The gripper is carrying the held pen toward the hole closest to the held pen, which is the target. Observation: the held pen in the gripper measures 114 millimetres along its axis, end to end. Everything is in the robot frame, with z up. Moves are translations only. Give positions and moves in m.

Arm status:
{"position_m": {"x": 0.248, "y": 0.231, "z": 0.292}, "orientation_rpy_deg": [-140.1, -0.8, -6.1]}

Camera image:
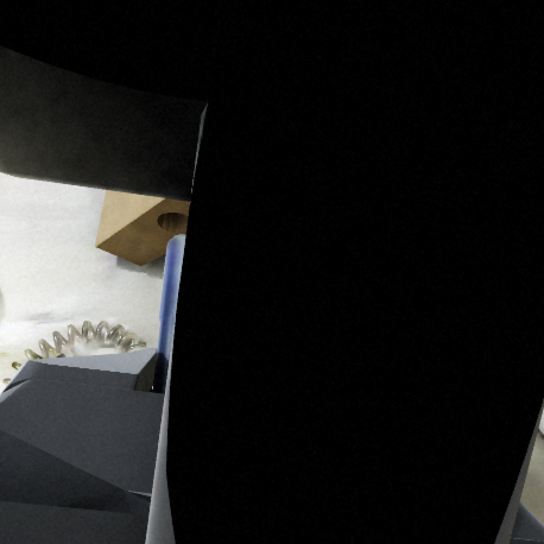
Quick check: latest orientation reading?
[-140.1, -0.8, -6.1]
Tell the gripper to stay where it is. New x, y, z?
{"x": 0.248, "y": 0.231, "z": 0.292}
